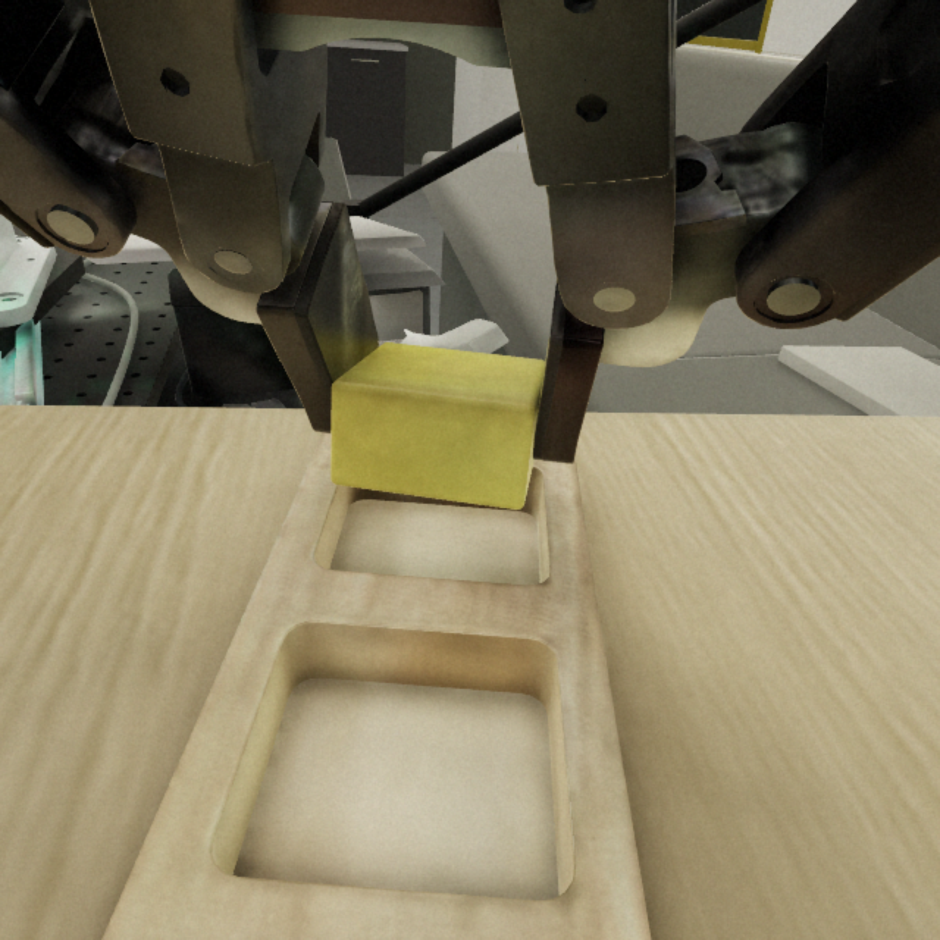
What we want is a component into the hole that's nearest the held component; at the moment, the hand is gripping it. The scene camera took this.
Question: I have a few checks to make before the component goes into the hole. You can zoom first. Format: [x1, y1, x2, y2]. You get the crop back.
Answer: [140, 180, 620, 660]
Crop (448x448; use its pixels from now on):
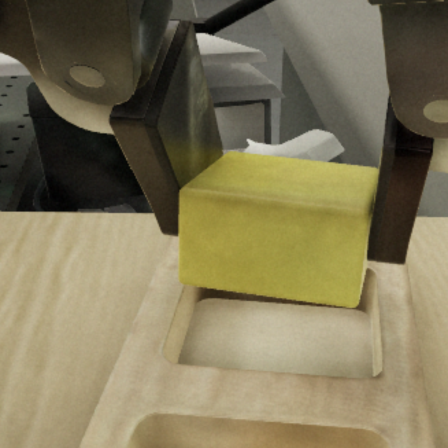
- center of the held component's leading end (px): [282, 266]
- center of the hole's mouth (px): [278, 308]
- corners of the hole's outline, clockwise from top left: [196, 251], [376, 266], [384, 380], [154, 361]
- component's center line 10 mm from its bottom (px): [286, 215]
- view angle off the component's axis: 68.2°
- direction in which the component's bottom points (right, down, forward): [-0.08, 0.92, 0.38]
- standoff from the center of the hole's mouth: 10.0 mm
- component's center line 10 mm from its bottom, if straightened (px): [285, 218]
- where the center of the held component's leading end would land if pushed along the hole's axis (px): [280, 309]
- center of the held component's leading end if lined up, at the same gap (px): [280, 264]
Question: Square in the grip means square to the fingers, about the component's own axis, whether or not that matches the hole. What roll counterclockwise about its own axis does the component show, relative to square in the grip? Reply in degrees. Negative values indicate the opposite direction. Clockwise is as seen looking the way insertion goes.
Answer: -1.0
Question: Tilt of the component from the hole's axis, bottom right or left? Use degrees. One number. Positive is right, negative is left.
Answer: -1.0
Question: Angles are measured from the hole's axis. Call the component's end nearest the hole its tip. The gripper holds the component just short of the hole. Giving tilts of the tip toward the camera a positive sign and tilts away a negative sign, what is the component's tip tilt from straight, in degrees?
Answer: +9.0°
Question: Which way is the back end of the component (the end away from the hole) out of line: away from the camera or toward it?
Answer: Away from the camera
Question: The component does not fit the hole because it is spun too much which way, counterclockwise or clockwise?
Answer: clockwise
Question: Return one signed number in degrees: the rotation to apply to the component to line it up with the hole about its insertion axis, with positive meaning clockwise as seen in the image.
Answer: -6.9
